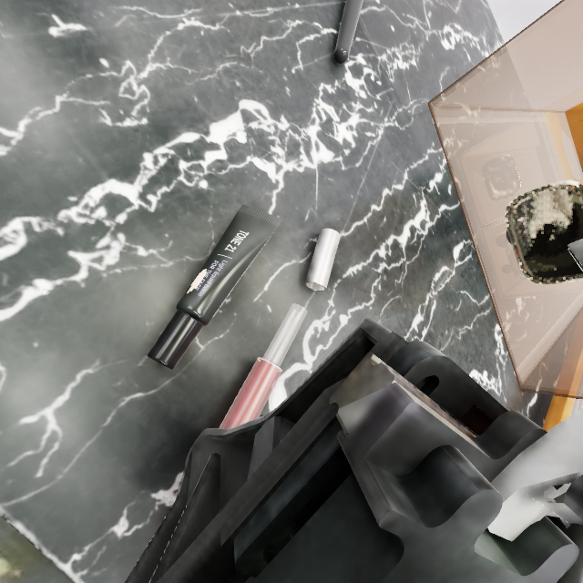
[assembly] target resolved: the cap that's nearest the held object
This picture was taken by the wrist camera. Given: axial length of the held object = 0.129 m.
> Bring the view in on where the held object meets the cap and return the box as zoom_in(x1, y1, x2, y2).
zoom_in(230, 260, 370, 400)
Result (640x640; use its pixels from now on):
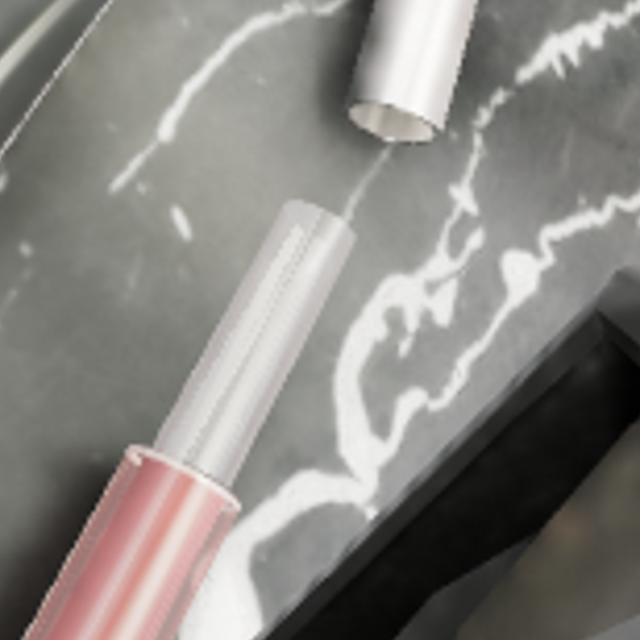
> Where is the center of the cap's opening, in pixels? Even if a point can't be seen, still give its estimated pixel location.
(391, 123)
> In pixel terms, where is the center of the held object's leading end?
(319, 223)
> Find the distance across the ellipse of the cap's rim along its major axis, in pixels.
85 px
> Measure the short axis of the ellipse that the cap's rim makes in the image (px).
30 px
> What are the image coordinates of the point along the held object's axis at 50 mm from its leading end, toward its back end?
(129, 580)
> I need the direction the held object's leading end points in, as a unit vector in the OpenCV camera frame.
[0.45, -0.80, 0.40]
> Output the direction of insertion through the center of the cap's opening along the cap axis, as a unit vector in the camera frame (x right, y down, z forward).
[0.28, -0.91, 0.31]
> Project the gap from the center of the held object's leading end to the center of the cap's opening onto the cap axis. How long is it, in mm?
18 mm
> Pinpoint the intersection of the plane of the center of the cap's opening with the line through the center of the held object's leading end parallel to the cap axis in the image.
(357, 97)
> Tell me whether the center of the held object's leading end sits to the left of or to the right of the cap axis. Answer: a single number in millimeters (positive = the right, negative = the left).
-5
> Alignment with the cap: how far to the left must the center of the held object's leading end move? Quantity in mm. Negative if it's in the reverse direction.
-5
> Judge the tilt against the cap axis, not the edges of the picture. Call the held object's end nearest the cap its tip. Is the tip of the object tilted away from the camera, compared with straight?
Yes
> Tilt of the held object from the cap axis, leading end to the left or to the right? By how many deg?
right, 10.5°
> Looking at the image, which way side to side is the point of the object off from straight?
Right
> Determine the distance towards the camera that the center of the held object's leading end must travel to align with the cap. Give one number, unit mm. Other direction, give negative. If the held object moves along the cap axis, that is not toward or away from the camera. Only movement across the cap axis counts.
-6
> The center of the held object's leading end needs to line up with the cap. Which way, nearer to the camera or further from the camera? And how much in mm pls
further, 6 mm
